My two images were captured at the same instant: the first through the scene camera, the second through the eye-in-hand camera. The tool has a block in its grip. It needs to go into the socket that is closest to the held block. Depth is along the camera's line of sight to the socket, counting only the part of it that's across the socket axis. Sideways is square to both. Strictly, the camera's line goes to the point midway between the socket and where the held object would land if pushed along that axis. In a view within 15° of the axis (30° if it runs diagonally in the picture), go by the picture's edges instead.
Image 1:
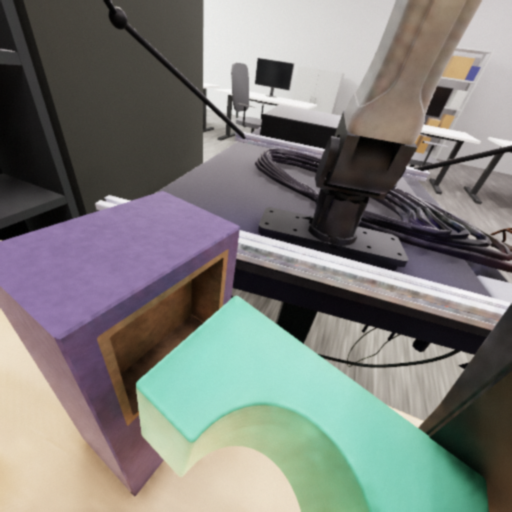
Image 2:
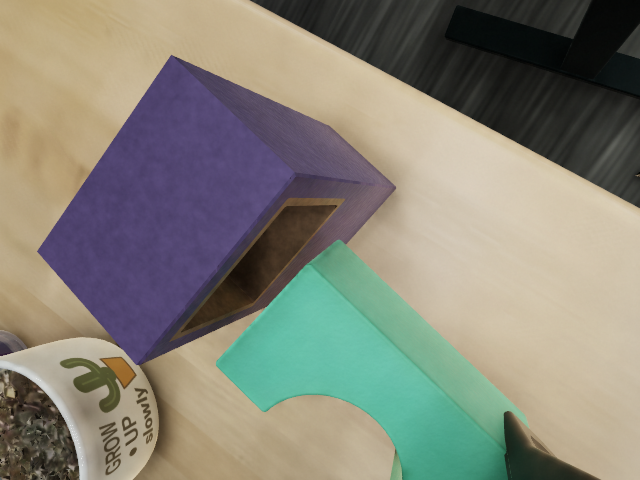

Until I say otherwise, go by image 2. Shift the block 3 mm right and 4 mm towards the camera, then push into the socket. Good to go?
No. Swing the block's rear end 7.2° towards the camera, pivoting on its leading end. Then make that move, and slide it straight in.
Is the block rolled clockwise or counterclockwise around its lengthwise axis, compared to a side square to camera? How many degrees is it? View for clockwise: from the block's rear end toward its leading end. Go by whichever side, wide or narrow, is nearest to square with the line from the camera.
counterclockwise, 23.6°
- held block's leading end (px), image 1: [189, 362]
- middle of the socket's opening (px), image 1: [180, 333]
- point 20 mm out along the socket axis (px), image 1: [228, 368]
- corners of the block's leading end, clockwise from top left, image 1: [133, 383], [236, 293], [218, 350], [139, 433]
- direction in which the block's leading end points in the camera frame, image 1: [-0.80, -0.52, 0.30]
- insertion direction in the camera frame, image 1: [-0.83, -0.41, 0.36]
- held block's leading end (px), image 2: [281, 295]
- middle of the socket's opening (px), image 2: [266, 262]
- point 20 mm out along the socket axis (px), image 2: [319, 315]
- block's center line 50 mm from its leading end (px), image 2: [415, 426]
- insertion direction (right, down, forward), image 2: [-0.70, -0.69, 0.19]
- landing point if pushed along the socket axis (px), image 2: [260, 273]
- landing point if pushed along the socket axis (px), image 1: [169, 347]
